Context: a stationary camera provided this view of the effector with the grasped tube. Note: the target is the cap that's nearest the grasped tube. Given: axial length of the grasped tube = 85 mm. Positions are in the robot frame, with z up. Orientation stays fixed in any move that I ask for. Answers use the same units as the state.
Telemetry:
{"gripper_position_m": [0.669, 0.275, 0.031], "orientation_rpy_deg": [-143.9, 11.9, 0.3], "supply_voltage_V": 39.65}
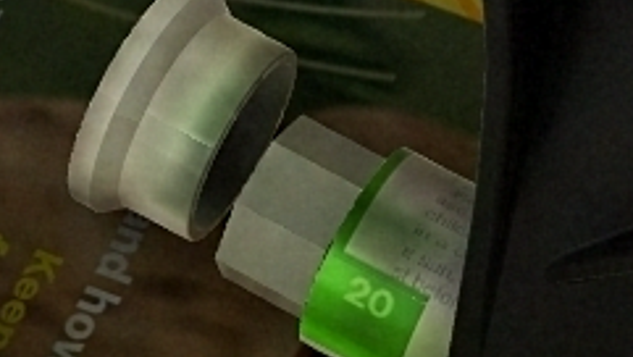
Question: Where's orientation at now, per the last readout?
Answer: [-143.9, 11.9, 0.3]

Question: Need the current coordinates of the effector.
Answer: [0.669, 0.275, 0.031]
